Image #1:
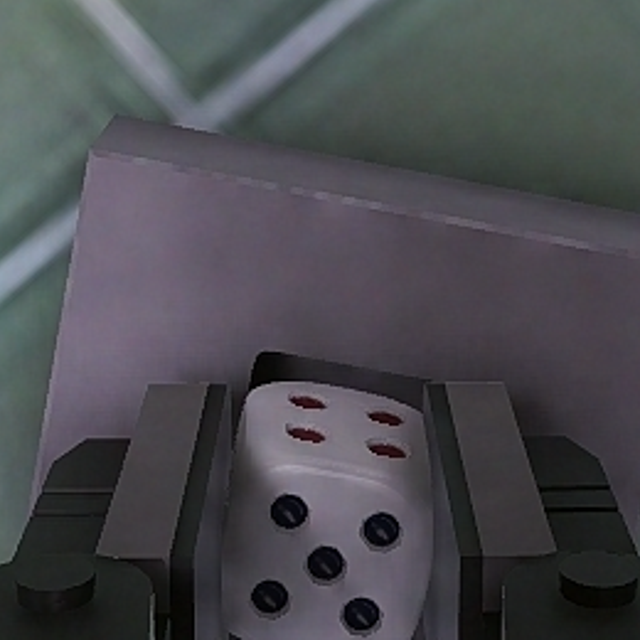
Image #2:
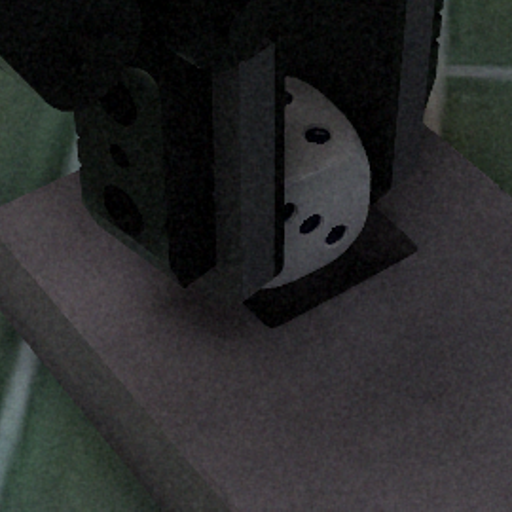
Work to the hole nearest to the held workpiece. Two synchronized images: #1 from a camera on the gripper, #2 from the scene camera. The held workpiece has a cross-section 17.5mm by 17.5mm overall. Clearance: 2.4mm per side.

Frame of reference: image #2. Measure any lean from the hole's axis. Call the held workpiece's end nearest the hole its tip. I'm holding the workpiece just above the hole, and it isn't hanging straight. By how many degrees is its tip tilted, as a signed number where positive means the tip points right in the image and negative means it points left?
-3°
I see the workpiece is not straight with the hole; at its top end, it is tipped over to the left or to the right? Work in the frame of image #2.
It is tipped to the right.
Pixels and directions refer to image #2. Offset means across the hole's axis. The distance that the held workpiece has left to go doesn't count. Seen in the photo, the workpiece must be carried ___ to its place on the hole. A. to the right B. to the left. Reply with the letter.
A
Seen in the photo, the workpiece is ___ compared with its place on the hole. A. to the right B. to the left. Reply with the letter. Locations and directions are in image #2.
B
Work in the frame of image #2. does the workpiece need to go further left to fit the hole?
no
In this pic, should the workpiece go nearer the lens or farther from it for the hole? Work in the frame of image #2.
Farther
